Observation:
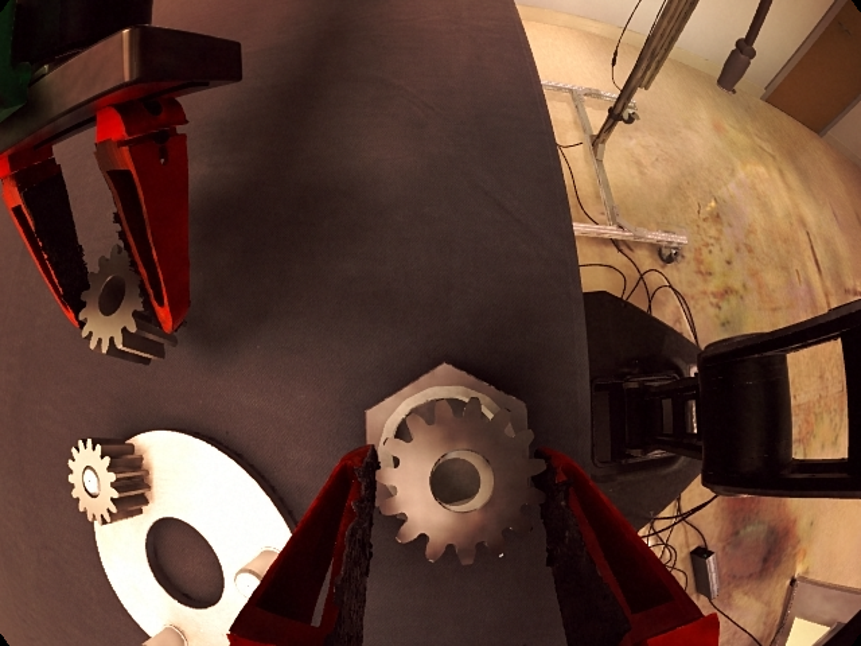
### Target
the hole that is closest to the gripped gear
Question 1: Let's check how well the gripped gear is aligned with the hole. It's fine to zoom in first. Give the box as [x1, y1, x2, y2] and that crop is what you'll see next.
[320, 340, 610, 630]
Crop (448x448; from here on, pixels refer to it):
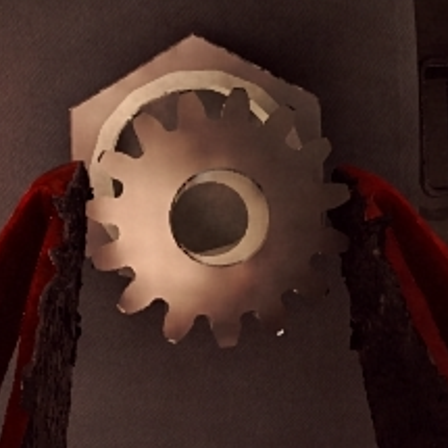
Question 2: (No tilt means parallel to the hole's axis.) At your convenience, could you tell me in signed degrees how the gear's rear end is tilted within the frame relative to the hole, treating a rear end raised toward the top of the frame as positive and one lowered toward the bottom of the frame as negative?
+11°
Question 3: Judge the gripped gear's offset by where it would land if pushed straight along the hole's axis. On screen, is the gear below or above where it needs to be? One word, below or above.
below
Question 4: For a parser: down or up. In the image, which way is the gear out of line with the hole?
down
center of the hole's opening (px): x=199, y=177
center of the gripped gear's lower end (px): x=210, y=219
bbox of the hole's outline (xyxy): [105, 85, 291, 266]
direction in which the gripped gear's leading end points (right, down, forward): [0.00, 0.43, 0.90]
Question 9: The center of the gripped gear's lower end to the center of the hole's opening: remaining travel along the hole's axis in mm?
Can't tell exactly when looking along the axis: about 16 to 31 mm. A side view would settle it.
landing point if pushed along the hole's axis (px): x=202, y=204
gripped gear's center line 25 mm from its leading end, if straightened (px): x=225, y=246
